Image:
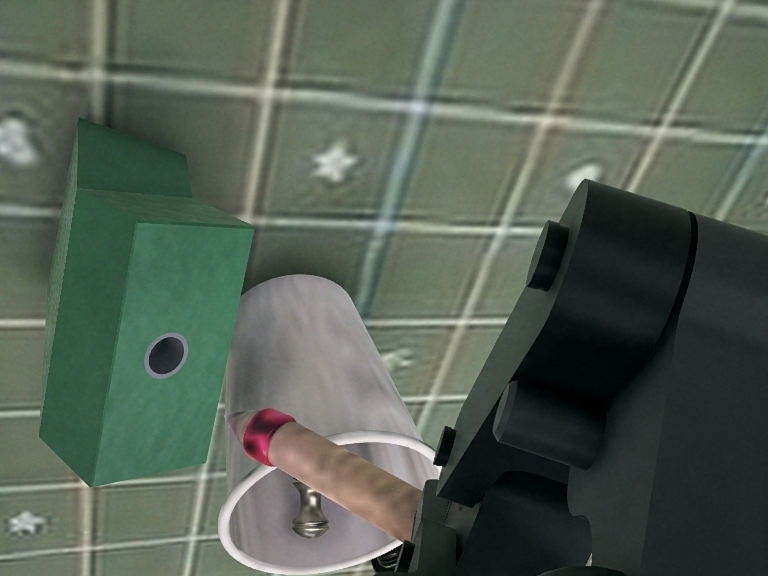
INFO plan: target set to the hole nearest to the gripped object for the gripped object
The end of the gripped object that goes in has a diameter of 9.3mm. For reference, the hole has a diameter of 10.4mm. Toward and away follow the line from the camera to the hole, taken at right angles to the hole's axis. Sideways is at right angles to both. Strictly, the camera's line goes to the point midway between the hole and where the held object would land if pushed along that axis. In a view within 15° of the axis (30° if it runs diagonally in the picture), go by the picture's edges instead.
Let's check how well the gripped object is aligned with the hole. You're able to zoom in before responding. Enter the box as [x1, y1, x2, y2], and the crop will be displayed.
[120, 260, 420, 560]
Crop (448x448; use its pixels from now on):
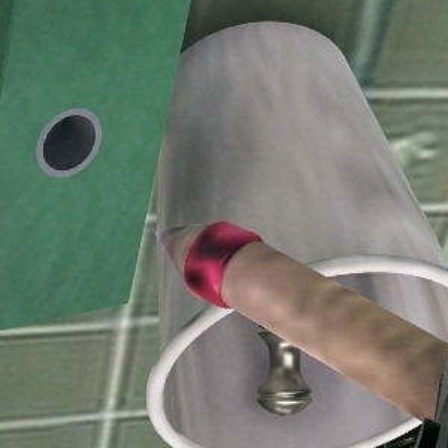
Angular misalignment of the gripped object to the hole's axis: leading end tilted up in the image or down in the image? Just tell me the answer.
Down
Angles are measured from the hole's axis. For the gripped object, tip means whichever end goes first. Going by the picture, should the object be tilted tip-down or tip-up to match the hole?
tip-up
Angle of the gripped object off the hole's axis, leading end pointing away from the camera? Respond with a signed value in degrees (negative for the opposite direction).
-4
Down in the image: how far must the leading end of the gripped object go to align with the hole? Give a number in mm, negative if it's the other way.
-3.4
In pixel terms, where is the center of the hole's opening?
(69, 143)
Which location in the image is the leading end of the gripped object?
(157, 231)
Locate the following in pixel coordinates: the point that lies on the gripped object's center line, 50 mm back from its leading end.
(408, 369)
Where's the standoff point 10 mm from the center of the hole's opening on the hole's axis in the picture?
(101, 165)
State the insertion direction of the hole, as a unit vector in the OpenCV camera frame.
[-0.71, -0.32, 0.63]
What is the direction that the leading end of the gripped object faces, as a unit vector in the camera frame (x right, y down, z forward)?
[-0.79, -0.29, 0.55]
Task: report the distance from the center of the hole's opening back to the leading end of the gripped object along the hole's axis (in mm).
29.3 mm
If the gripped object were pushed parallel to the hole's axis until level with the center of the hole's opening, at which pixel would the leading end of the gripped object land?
(58, 159)
